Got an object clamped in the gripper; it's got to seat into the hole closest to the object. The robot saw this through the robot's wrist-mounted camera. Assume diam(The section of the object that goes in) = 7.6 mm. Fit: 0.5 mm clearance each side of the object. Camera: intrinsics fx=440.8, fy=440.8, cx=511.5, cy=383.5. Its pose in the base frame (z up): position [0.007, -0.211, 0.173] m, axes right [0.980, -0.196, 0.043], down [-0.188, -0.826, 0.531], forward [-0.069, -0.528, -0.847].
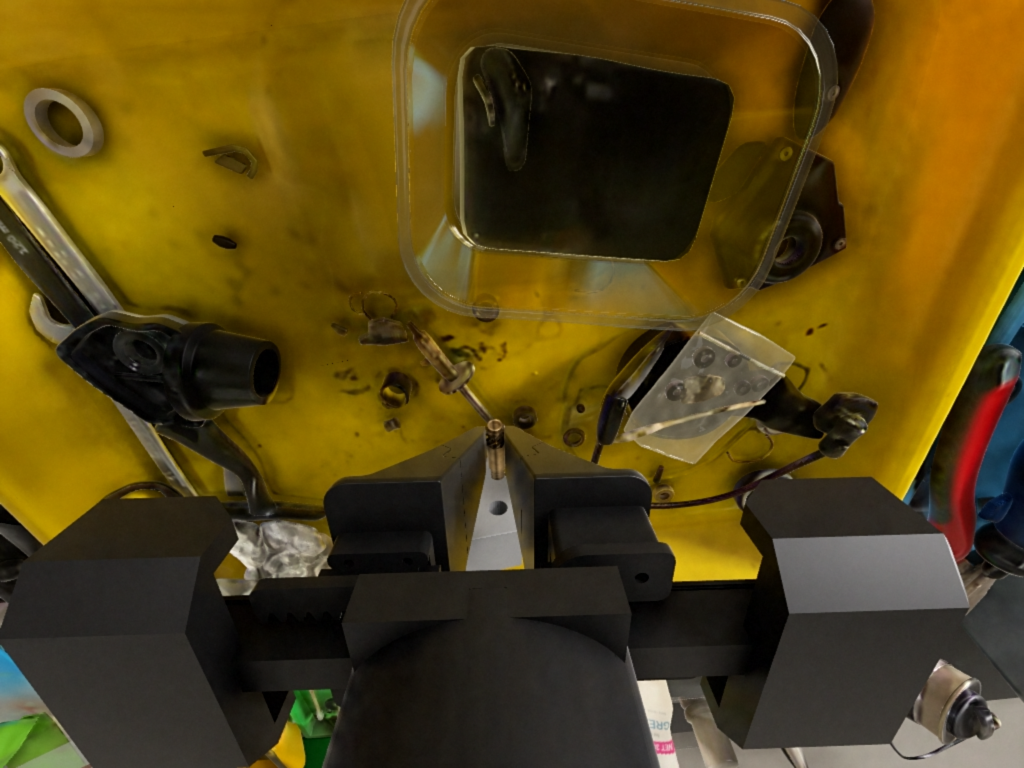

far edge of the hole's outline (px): (497, 500)
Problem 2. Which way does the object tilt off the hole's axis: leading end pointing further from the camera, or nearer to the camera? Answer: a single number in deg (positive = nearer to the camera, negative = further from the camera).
-12
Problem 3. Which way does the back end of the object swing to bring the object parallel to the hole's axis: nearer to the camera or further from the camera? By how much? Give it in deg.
12° further
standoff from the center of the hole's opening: 13 mm
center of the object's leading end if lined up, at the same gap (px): (497, 486)
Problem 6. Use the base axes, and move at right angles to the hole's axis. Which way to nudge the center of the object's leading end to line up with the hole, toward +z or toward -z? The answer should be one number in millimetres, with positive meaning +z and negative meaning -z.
8
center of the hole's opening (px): (498, 507)
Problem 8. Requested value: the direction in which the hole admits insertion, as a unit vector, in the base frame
[-0.20, -0.98, 0.00]
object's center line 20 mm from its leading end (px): (495, 445)
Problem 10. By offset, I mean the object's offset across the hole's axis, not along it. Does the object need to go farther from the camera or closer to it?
Closer to the camera, by 8 mm.
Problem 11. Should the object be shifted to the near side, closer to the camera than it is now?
Yes
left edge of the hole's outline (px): (488, 508)
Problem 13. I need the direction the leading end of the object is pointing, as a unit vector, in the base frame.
[-0.17, -0.96, -0.20]
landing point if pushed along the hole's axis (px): (497, 494)
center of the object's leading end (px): (497, 473)
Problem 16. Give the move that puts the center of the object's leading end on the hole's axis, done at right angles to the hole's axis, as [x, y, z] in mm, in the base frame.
[-0.1, 0.0, 8.0]
